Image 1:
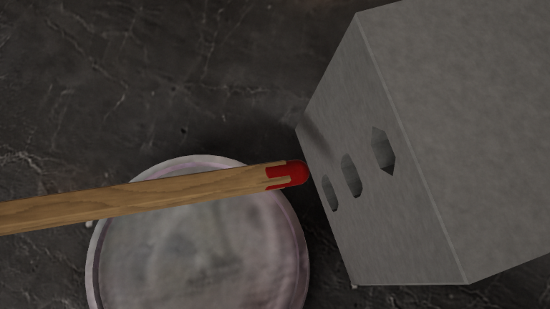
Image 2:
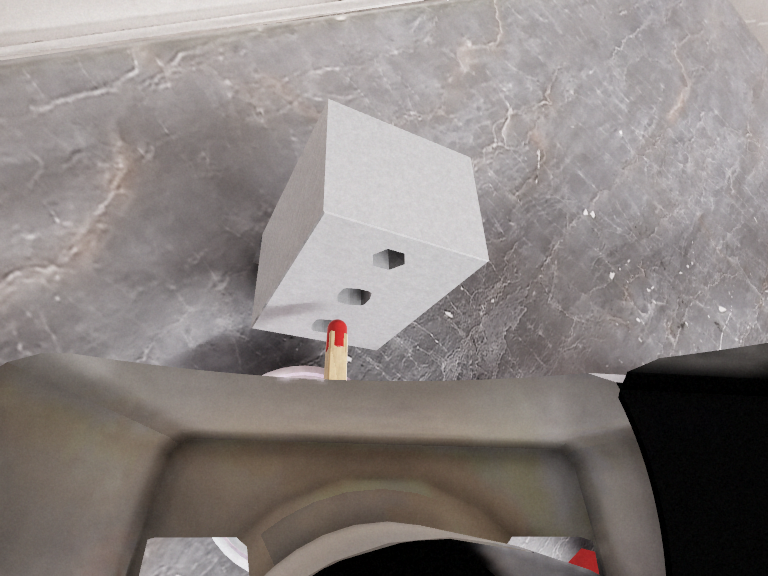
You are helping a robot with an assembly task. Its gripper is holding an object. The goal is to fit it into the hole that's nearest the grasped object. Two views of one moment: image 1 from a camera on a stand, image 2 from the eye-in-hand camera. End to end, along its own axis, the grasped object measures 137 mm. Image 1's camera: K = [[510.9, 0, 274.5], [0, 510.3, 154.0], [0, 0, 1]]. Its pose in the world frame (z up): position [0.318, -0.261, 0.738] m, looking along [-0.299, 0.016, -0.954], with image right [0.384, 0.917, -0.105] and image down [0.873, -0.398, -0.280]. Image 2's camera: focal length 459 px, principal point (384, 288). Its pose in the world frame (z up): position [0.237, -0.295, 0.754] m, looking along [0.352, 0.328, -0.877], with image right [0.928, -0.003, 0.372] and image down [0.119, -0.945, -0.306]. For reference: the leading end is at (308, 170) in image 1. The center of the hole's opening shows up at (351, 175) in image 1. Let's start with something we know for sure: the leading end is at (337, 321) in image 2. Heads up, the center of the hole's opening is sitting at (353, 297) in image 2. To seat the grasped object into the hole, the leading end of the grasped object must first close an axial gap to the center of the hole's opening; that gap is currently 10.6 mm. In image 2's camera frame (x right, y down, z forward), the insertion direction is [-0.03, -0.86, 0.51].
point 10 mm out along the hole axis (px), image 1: (318, 186)
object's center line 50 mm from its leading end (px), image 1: (127, 198)
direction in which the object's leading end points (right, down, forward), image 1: [0.92, -0.13, 0.37]
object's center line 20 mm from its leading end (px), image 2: (335, 367)
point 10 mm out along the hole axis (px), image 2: (353, 320)
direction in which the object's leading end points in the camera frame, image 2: [-0.04, -0.71, 0.71]
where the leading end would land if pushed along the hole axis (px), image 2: (338, 296)
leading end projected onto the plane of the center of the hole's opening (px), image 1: (342, 159)
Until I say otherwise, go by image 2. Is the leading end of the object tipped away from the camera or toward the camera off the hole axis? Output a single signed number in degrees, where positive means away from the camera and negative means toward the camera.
14
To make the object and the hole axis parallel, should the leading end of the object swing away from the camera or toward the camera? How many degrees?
toward, 14°
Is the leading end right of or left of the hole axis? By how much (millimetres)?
left, 5.9 mm
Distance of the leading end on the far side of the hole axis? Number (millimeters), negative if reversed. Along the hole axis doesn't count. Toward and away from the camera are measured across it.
-0.4
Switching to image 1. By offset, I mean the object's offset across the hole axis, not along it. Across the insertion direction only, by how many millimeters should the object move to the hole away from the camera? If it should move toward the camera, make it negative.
-2.7 mm
